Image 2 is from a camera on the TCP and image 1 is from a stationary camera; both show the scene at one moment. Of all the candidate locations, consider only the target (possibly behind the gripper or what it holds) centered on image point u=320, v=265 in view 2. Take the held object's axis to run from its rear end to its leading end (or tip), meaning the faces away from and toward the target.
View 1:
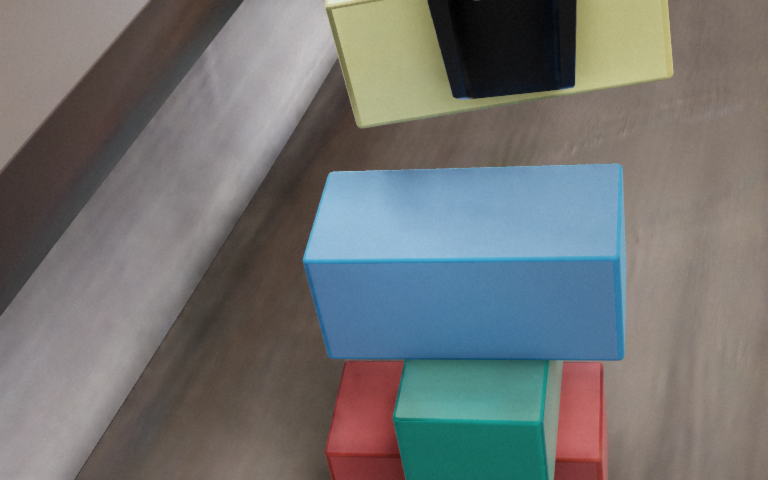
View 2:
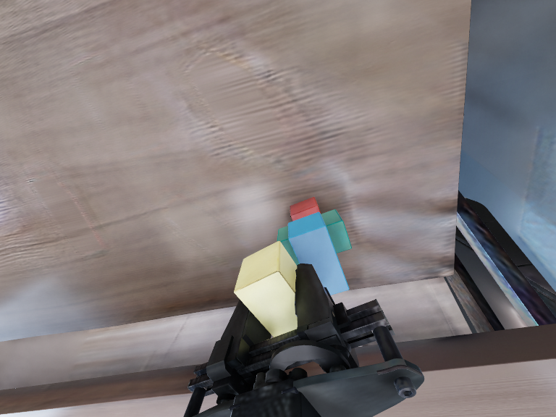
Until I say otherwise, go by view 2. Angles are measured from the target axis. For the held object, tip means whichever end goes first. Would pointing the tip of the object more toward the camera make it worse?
Yes

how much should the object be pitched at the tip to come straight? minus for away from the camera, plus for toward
-3°

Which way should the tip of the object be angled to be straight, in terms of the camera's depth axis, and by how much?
Away from the camera, 3°

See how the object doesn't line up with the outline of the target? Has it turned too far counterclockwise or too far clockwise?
counterclockwise

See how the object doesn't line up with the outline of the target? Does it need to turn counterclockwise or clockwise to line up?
clockwise

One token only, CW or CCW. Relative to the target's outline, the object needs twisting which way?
CW

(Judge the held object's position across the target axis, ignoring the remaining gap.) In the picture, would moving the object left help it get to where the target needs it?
No

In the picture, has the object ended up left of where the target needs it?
Yes
